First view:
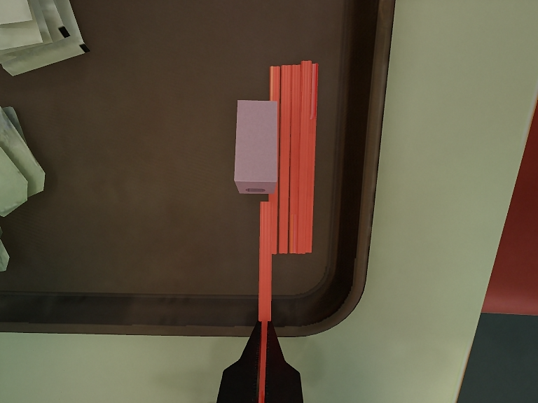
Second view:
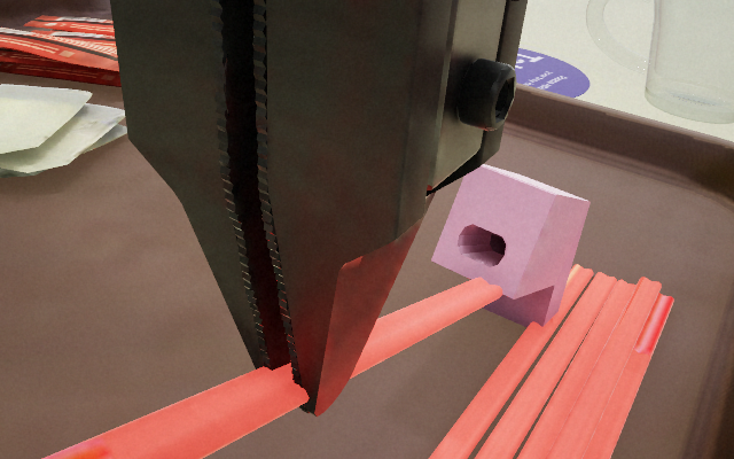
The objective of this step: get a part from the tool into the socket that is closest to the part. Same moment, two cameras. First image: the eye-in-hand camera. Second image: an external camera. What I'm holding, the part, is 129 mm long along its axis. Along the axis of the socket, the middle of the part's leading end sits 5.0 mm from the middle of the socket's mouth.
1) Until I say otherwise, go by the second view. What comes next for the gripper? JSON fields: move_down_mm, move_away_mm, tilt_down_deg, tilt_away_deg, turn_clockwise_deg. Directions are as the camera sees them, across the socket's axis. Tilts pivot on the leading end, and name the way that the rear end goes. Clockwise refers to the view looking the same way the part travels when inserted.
{"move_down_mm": -8.9, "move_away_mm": 1.4, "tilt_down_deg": -4, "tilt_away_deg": -3, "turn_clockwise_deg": 0}
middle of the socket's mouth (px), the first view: (255, 190)
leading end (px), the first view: (266, 202)
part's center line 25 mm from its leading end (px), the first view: (265, 247)
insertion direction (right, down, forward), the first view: [0.01, -0.98, 0.21]
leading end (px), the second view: (487, 287)
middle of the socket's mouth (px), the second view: (481, 245)
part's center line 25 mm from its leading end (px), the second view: (441, 309)
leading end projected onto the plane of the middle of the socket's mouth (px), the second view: (494, 285)
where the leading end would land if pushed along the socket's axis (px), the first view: (266, 193)
